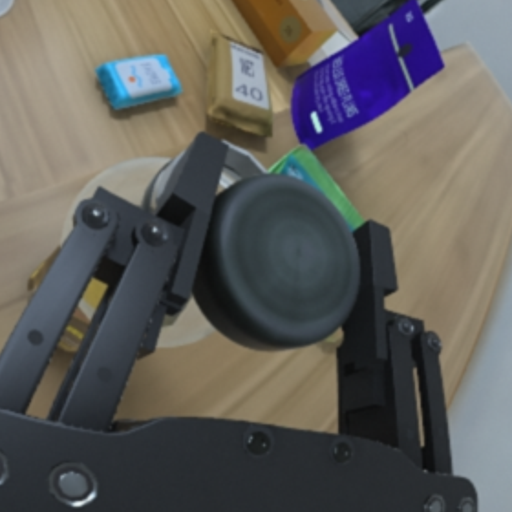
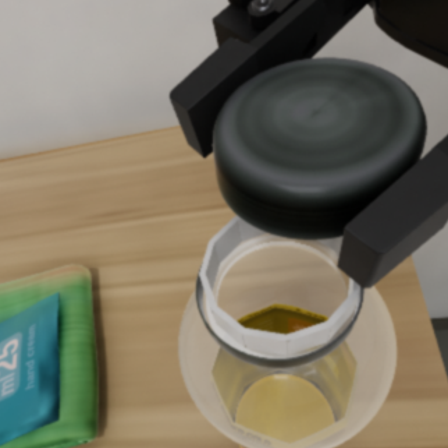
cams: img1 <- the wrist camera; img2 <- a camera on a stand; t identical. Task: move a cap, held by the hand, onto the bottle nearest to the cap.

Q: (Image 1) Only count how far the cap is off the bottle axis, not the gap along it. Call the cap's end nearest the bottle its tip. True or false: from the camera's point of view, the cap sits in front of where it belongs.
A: True
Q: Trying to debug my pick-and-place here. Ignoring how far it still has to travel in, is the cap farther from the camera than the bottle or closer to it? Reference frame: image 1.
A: Closer
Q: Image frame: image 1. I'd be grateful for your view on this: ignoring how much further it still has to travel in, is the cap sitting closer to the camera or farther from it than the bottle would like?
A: closer
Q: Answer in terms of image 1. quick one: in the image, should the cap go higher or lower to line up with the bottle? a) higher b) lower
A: a
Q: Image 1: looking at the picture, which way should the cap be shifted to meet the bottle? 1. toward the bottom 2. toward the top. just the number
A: 2
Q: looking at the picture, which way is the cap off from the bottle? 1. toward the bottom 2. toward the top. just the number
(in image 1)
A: 1
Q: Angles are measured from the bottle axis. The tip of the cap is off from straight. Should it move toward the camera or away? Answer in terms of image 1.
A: toward
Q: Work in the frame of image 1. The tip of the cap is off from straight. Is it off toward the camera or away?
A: away
